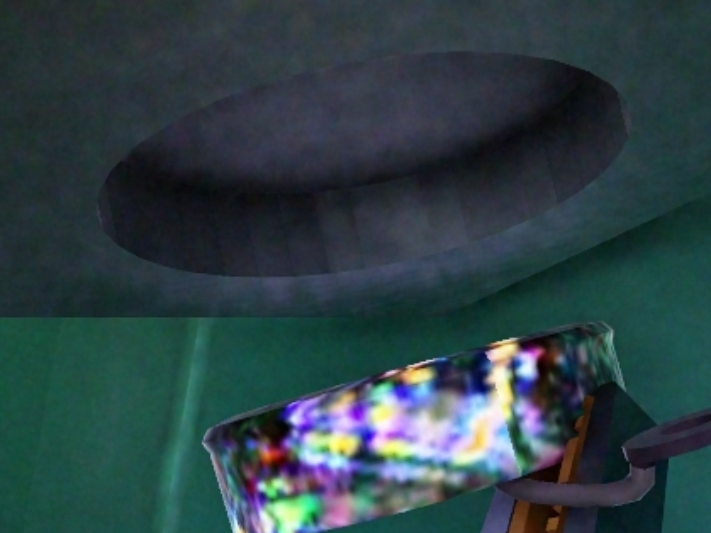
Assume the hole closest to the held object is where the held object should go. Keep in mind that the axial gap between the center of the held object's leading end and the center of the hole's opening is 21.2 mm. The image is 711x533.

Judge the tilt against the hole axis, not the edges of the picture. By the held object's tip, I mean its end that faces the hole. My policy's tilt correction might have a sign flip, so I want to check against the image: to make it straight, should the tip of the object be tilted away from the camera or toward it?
The tip should be tilted away from the camera.
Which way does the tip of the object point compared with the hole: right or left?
Left
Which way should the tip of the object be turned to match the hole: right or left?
Right
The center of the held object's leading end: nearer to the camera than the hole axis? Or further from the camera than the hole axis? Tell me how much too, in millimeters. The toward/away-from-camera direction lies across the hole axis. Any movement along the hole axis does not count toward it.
Further, 33 mm
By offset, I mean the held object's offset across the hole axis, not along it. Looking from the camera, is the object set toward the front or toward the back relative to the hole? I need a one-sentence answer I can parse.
It is set toward the back.
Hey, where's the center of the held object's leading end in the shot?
[408, 369]
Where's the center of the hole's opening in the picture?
[377, 190]
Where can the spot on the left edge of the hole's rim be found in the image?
[113, 242]
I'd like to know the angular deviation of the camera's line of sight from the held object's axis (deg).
89°
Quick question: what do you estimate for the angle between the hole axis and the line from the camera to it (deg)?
69°
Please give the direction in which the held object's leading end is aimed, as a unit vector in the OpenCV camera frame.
[-0.26, -0.96, -0.06]
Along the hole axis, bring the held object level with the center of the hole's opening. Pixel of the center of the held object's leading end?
[383, 257]
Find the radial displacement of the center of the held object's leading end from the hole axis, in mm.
34 mm
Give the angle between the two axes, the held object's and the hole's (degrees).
10°
